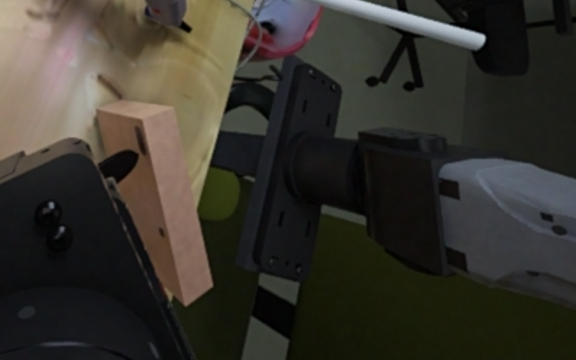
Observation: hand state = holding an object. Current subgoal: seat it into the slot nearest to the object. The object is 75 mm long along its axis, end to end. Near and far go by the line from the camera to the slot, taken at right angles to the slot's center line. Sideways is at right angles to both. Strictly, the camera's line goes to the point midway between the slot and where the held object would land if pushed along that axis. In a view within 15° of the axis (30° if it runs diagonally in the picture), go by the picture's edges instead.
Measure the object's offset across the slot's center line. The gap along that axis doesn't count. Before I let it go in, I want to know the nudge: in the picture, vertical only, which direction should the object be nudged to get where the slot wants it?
Up
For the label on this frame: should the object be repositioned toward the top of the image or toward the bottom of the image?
Top
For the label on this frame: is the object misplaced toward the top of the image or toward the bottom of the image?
Bottom
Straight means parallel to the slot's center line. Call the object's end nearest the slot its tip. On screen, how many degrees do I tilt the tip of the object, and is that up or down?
9.2°, down
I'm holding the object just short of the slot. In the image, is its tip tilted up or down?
Up
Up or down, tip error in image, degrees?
Up 9.2°
